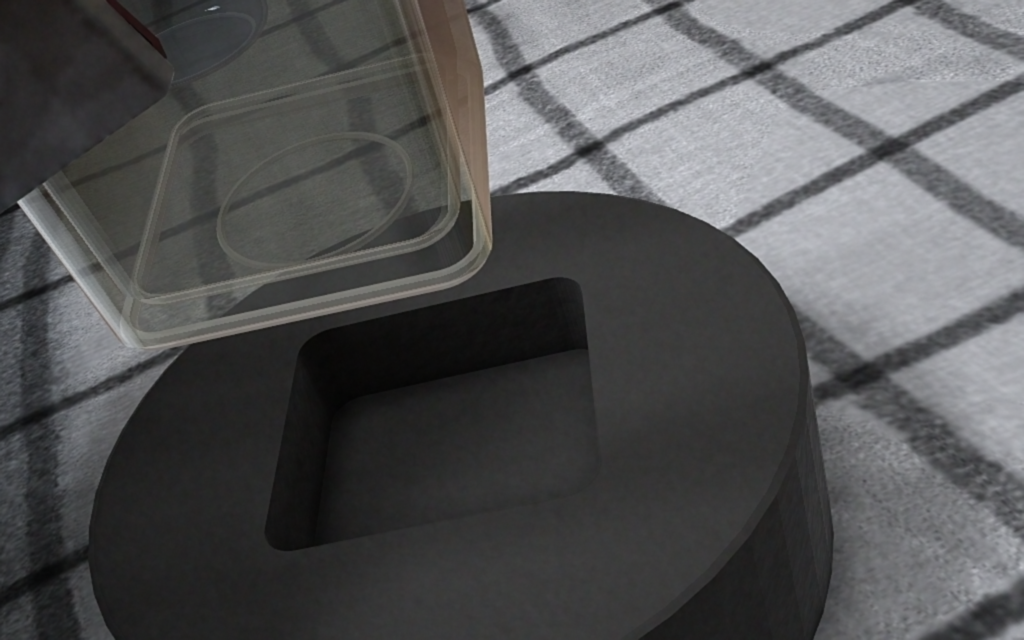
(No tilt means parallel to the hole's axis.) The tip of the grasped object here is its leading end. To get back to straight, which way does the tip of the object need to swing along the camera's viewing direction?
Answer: Toward the camera
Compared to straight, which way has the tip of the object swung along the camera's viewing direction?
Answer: Away from the camera
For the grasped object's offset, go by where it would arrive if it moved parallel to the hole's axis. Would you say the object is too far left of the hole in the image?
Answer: Yes
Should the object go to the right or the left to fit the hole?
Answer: It should go to the right.
